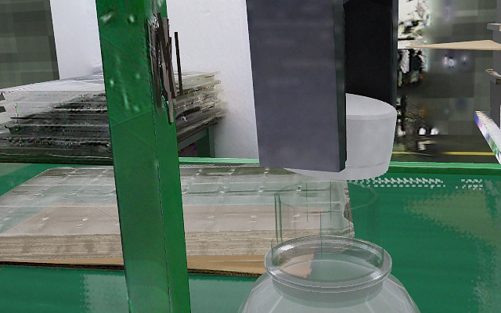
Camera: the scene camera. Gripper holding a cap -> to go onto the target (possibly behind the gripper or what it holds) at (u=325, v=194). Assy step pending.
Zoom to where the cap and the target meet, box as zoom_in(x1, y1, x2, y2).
zoom_in(200, 80, 410, 290)
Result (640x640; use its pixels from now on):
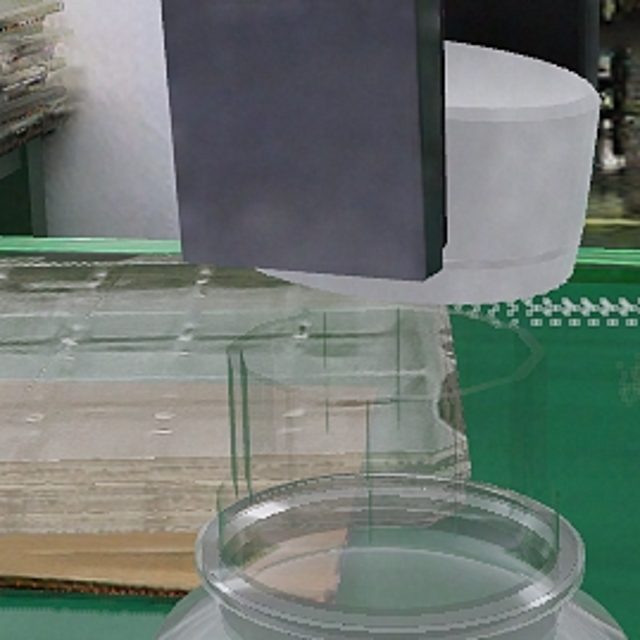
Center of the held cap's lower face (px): (384, 242)
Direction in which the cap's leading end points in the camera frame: [-0.08, 0.95, 0.29]
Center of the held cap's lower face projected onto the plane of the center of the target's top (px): (386, 348)
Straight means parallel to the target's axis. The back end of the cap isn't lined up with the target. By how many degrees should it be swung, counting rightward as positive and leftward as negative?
-8°
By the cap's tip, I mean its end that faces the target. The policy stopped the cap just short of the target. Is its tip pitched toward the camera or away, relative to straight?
Its tip is pitched away from the camera.
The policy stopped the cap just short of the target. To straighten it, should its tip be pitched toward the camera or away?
Its tip should be pitched toward the camera.
